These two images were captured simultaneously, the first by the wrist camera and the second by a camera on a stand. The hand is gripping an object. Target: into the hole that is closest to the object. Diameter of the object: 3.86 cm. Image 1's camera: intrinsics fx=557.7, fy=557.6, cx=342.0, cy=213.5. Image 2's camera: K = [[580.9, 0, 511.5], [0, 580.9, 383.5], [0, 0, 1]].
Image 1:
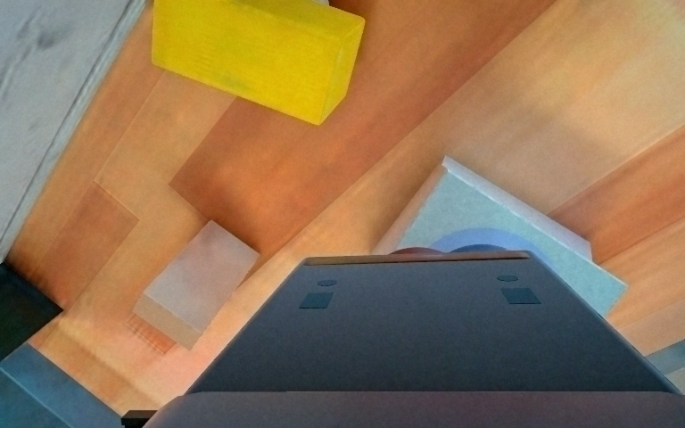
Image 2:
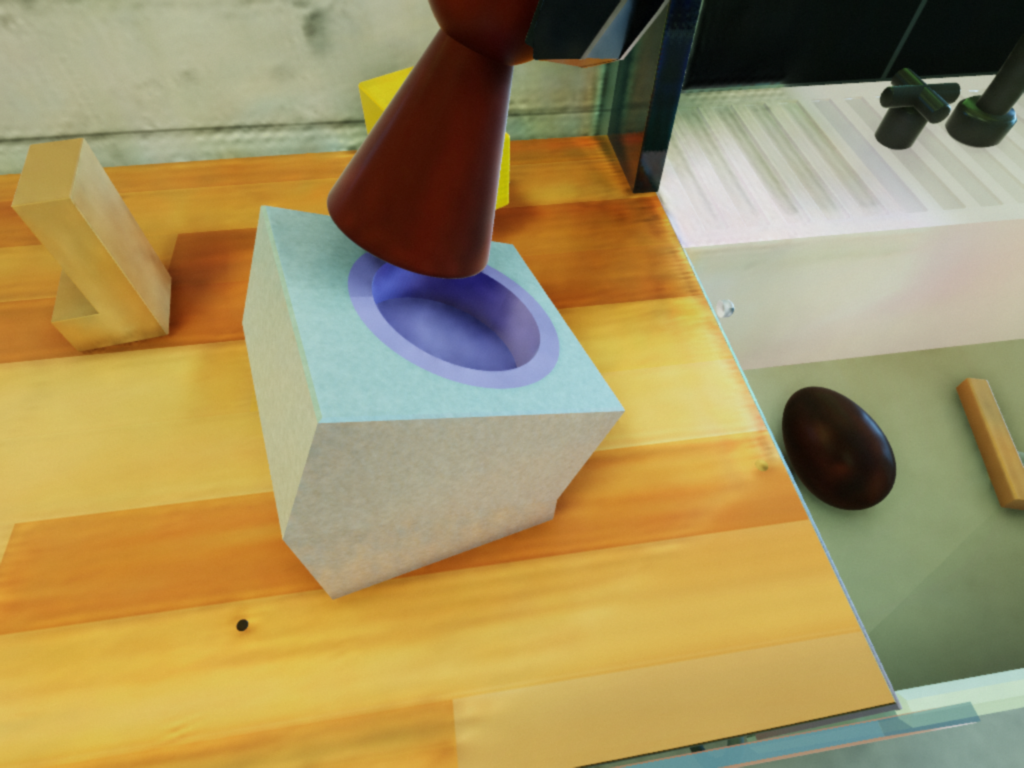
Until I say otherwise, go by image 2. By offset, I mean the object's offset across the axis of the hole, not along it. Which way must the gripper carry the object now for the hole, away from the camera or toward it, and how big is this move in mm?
Toward the camera, 10.4 mm.

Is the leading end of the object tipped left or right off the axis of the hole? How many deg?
0.9° left

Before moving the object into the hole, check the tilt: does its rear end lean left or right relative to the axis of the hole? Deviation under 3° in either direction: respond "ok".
ok

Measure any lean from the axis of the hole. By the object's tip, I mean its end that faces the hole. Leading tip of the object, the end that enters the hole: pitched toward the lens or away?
Toward the lens

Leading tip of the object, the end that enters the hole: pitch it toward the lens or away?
Away

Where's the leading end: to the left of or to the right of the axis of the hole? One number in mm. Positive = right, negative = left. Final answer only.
-17.1
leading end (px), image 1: [418, 308]
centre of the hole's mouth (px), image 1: [481, 308]
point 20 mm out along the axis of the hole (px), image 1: [489, 328]
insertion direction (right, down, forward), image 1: [0.13, -0.12, 0.98]
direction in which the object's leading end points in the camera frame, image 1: [0.13, -0.07, 0.99]
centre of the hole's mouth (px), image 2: [460, 308]
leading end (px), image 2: [410, 231]
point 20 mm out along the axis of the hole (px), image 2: [492, 235]
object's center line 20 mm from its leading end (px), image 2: [439, 150]
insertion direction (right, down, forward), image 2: [-0.40, 0.70, 0.60]
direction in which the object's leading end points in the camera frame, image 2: [-0.41, 0.72, 0.56]
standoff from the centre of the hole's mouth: 7.9 mm
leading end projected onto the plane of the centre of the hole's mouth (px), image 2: [400, 259]
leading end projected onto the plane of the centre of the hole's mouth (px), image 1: [418, 301]

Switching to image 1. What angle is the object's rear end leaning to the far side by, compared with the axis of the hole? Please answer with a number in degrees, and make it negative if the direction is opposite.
-2.6

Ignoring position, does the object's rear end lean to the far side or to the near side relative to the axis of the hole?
near side
